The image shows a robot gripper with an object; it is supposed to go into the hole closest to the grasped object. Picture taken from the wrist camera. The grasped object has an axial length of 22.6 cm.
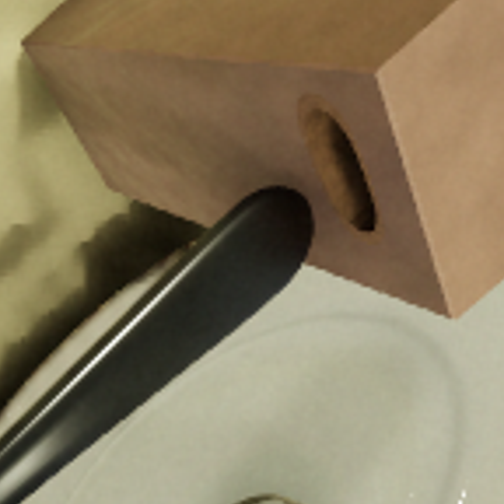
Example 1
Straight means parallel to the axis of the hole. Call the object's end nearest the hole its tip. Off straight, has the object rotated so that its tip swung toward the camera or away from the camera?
Away from the camera
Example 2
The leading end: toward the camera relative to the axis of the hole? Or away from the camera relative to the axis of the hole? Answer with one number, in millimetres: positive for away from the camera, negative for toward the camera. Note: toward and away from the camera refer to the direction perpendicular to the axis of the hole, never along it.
+12.9
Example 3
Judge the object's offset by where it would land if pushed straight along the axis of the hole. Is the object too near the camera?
No
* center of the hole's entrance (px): x=341, y=173
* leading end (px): x=308, y=205
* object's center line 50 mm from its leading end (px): x=87, y=405
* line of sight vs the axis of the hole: 61°
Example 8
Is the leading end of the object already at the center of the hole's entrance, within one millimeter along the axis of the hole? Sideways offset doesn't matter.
yes
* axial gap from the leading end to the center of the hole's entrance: 0.4 mm
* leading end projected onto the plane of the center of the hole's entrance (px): x=310, y=203
